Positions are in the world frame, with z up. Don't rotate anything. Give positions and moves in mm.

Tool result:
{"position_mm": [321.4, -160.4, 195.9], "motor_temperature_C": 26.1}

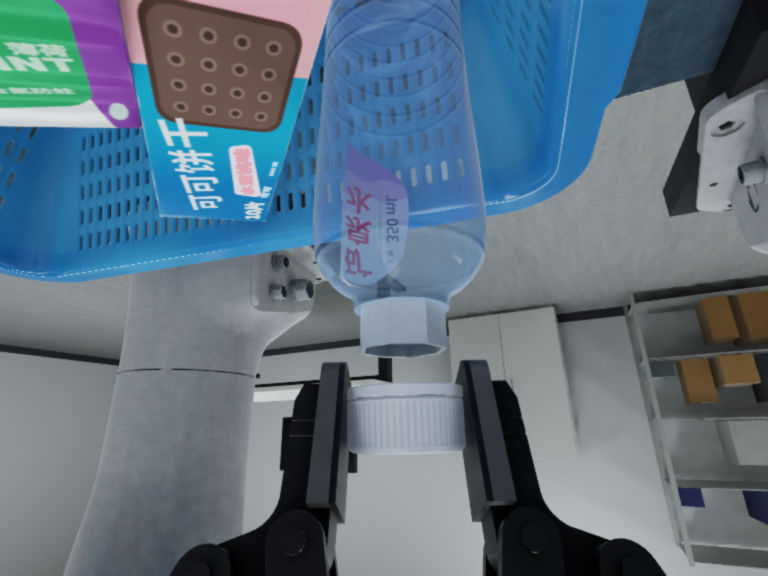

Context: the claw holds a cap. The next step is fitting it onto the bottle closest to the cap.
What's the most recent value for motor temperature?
26.1 C
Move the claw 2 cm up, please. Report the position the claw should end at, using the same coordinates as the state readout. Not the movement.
[321.4, -160.4, 215.9]
